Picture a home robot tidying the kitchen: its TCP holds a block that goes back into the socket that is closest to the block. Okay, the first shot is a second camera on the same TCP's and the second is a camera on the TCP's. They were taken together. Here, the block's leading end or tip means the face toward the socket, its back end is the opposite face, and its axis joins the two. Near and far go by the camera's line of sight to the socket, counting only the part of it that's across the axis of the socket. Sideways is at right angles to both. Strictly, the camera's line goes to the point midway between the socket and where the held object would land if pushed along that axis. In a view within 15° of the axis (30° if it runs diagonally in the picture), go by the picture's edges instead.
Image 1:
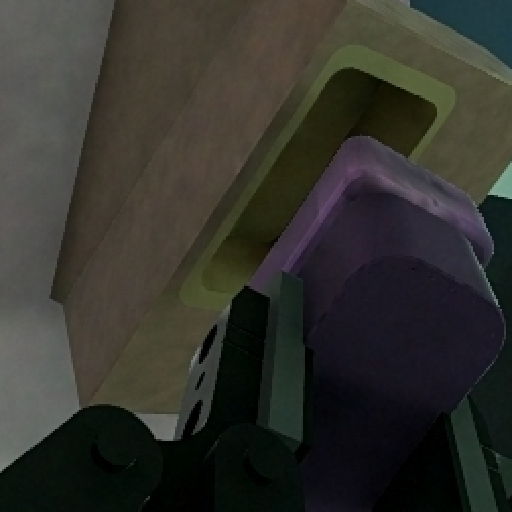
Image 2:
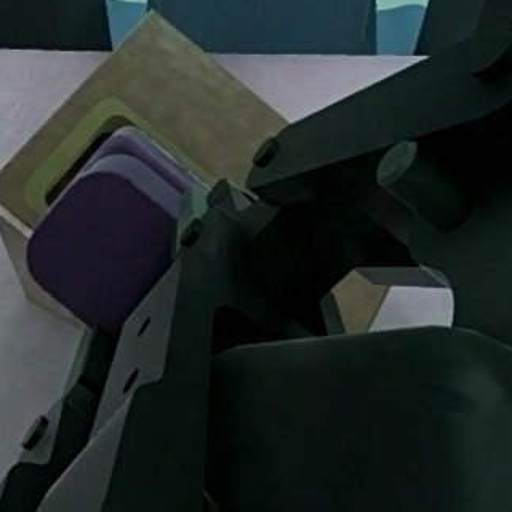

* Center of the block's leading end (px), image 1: (336, 278)
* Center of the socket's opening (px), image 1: (321, 195)
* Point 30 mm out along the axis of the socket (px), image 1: (379, 283)
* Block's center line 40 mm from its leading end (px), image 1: (353, 421)
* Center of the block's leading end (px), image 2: (179, 240)
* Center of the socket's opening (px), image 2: (161, 219)
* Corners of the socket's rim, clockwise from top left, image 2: (115, 108), (274, 239), (211, 340), (37, 198)
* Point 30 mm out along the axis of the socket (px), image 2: (185, 208)
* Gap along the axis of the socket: 25 mm
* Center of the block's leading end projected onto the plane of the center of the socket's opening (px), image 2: (160, 245)
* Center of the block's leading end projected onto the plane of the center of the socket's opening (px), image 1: (292, 204)
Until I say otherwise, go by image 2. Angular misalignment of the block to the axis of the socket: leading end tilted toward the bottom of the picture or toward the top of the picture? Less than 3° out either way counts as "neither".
Up
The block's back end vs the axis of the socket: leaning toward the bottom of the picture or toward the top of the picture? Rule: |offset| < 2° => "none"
Down
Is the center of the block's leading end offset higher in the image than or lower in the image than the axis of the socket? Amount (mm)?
Lower, 8 mm
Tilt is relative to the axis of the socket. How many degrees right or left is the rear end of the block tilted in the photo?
15° left.
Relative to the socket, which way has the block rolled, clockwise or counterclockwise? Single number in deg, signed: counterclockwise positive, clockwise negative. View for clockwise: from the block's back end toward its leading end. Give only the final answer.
0
